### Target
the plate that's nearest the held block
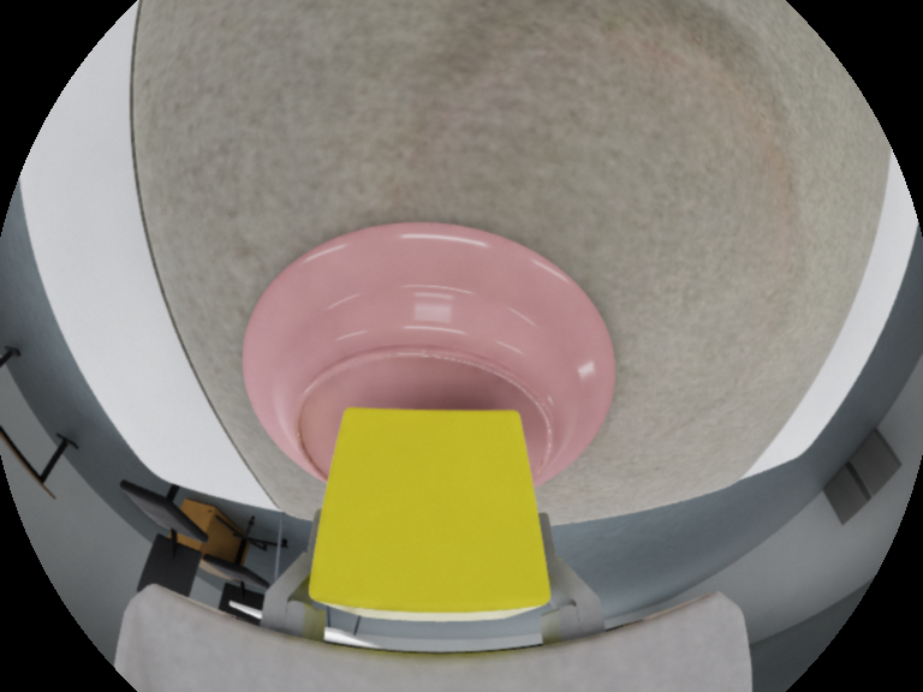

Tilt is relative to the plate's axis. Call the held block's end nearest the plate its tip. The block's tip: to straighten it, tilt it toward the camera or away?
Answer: Away, by 5.2°.

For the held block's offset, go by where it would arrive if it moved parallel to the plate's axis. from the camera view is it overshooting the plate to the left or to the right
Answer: to the right

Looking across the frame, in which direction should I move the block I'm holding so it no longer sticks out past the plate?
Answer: To the left.

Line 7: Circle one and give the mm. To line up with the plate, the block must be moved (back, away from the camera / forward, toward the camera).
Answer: Back, away from the camera, 20.1 mm

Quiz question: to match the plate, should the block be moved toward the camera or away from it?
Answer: Away from it
